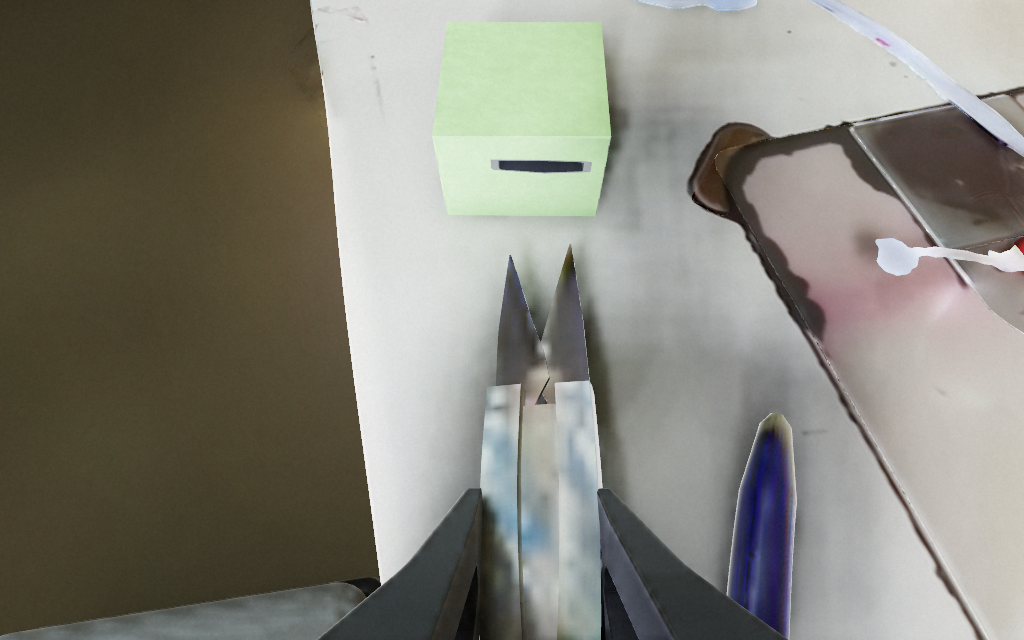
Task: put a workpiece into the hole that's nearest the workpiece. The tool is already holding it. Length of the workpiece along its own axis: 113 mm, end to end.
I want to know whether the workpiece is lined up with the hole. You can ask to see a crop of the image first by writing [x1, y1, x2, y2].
[270, 10, 810, 550]
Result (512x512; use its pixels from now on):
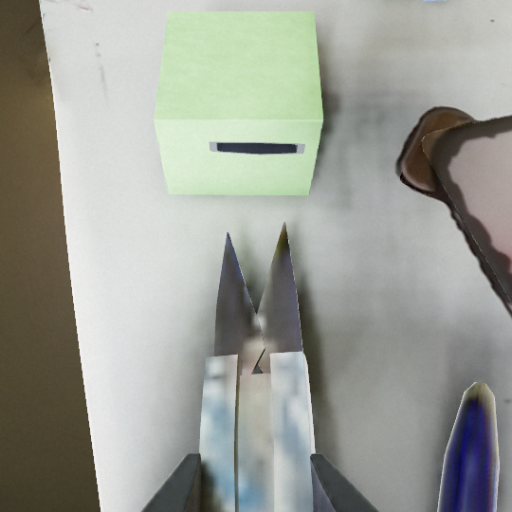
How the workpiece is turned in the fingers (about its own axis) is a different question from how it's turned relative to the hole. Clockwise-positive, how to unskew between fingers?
+13°
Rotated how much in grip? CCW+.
+13°
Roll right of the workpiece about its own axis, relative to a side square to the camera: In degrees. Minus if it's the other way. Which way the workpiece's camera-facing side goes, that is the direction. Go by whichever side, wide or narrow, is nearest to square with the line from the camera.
-11
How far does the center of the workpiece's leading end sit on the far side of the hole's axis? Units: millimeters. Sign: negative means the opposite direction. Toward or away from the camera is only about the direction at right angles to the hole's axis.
+5.3
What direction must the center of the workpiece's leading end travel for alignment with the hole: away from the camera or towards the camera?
Towards
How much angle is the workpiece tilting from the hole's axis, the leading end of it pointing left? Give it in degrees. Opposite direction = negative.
+1
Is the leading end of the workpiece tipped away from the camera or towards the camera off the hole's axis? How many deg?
Away, 3 deg
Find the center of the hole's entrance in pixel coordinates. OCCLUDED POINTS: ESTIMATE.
[256, 148]
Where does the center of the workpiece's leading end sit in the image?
[256, 226]
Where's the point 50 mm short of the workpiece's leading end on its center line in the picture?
[259, 396]
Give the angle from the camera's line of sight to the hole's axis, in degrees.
46 deg
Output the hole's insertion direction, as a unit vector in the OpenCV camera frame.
[0.02, -0.88, 0.47]
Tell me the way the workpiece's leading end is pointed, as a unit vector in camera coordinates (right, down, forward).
[0.01, -0.86, 0.51]
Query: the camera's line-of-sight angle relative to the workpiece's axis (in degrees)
52 deg
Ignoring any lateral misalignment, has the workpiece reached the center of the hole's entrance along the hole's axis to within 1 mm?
No
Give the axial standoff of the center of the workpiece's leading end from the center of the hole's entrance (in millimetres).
24.5 mm
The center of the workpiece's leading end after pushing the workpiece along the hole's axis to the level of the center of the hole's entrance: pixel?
[256, 161]
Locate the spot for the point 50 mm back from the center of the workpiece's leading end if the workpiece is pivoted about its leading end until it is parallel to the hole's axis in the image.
[256, 400]
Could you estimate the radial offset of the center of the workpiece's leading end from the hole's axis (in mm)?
5.3 mm
